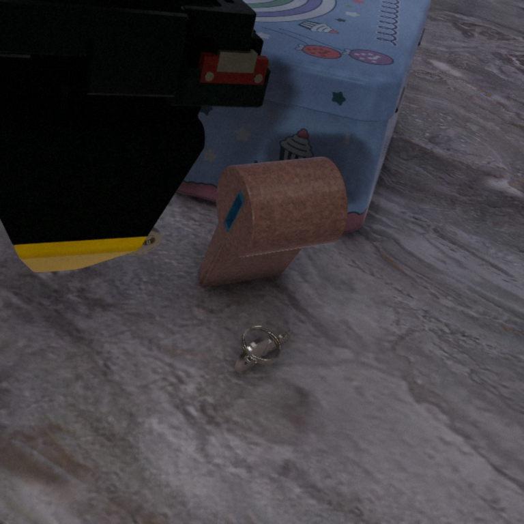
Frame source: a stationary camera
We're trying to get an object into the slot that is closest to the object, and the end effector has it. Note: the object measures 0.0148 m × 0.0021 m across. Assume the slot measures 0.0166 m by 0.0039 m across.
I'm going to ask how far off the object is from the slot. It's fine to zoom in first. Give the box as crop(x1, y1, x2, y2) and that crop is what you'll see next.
crop(120, 150, 260, 290)
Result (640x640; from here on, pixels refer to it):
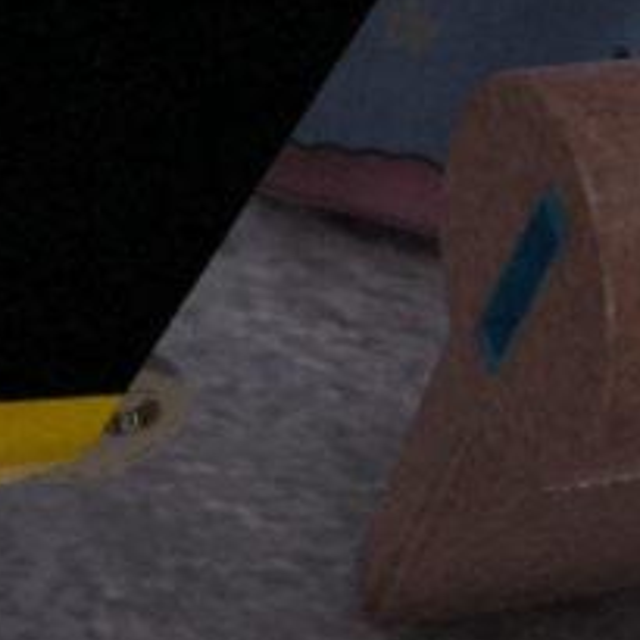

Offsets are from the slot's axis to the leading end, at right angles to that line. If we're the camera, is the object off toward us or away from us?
away from us

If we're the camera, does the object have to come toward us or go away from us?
toward us

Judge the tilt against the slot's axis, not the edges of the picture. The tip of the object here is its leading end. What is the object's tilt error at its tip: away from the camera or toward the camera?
The tip is off by 13.2° toward the camera.

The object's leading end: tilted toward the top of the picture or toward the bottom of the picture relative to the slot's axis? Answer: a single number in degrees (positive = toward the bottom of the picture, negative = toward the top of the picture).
-7.8

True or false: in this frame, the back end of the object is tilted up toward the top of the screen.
False
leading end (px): (186, 388)
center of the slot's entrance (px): (519, 283)
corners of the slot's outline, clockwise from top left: (542, 198), (559, 244), (497, 363), (481, 319)
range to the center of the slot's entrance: 24.6 cm
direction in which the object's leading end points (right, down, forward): [0.94, -0.27, 0.18]
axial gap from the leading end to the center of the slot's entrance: 25.0 mm
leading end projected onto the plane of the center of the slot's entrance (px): (508, 344)
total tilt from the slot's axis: 15.3°
